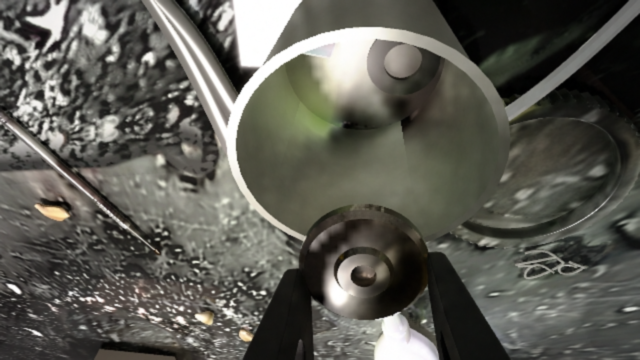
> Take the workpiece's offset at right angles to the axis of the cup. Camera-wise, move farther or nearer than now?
Nearer
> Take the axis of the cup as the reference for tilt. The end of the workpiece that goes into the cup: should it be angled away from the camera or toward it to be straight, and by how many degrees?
Toward the camera, 19°
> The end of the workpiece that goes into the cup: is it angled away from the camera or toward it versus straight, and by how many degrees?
Away from the camera, 19°
